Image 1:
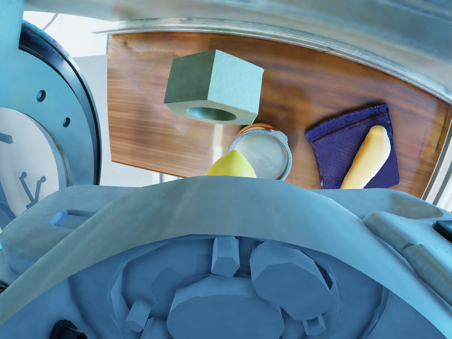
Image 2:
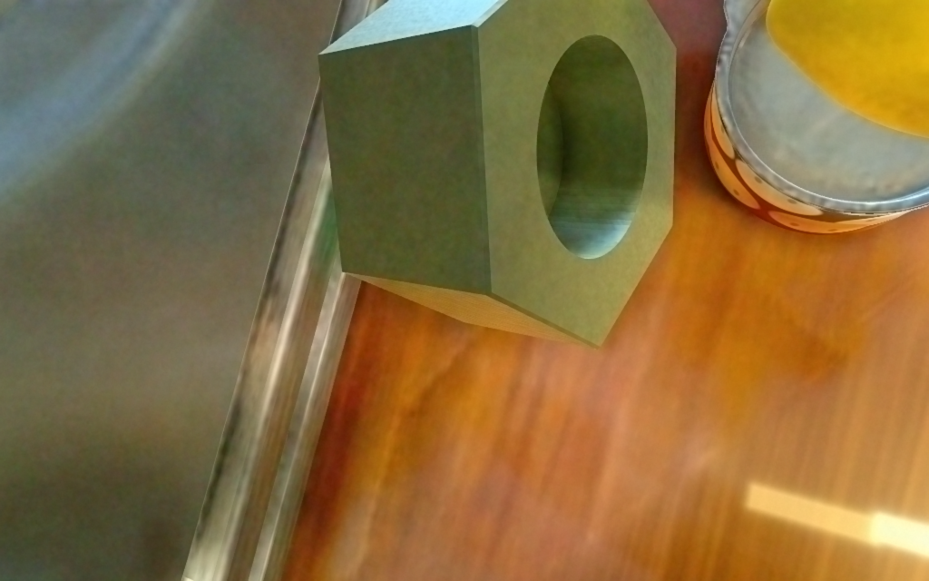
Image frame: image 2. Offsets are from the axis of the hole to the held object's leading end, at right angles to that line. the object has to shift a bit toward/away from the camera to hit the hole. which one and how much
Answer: toward, 10.8 mm

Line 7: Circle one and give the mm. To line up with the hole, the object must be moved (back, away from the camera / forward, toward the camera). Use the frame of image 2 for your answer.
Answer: Forward, toward the camera, 10.8 mm

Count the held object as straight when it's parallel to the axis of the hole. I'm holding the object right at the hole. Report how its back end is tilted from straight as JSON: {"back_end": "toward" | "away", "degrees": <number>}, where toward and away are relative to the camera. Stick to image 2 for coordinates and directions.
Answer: {"back_end": "toward", "degrees": 4}

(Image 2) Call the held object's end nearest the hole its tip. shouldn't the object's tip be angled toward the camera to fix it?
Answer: yes

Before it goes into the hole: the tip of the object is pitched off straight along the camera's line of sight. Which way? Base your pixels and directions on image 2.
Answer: Away from the lens

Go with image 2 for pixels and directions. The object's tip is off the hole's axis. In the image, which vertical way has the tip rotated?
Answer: Down

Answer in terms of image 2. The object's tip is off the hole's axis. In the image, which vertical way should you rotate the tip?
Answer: Up

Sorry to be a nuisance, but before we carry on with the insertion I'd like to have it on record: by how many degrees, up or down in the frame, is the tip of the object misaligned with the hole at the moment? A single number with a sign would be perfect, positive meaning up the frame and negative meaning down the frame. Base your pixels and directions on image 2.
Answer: -2°

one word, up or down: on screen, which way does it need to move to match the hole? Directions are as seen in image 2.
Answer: down
